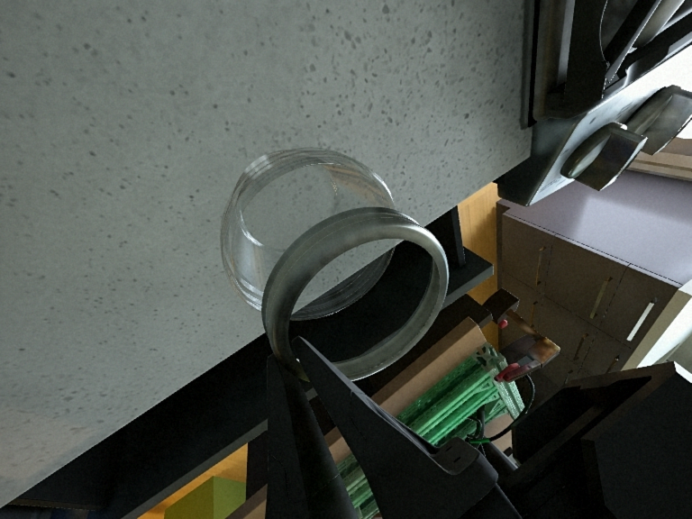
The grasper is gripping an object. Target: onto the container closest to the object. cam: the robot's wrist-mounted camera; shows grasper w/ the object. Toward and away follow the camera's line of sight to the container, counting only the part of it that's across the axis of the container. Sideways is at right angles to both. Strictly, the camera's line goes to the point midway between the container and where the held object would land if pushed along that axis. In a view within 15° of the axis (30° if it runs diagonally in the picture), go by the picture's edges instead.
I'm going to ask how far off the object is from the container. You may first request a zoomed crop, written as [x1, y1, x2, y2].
[100, 130, 440, 470]
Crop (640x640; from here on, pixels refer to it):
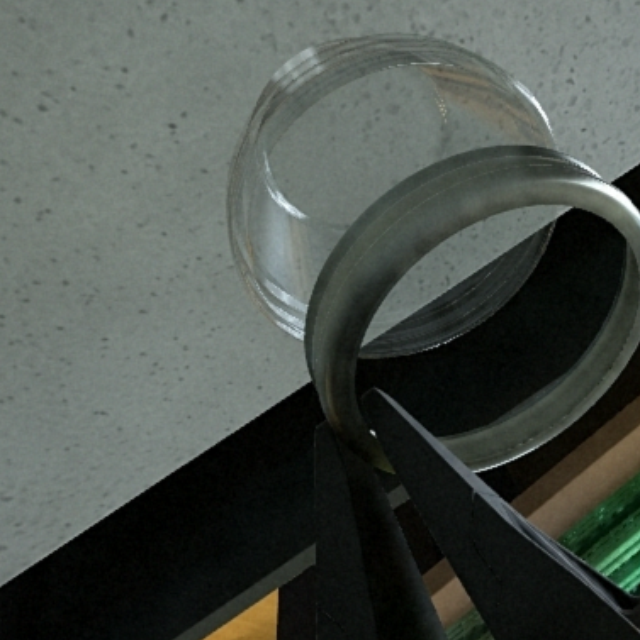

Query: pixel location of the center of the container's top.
[419, 230]

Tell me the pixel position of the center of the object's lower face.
[484, 312]

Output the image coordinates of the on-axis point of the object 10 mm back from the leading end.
[502, 335]

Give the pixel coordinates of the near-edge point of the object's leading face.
[393, 184]

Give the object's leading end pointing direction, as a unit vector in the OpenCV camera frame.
[-0.40, -0.46, 0.79]

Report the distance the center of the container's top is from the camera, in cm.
12.0 cm

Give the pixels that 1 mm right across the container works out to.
4.1

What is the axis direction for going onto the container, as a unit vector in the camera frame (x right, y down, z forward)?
[-0.40, -0.49, 0.77]

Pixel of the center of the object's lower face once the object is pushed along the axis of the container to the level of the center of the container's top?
[467, 288]

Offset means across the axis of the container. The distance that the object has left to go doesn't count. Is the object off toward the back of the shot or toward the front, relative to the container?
Toward the back

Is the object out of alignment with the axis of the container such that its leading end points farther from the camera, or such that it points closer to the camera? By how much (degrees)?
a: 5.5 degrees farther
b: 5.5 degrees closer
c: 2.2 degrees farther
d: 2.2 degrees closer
c

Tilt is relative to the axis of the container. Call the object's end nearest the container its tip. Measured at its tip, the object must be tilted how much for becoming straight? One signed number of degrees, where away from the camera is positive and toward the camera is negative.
-2.2°
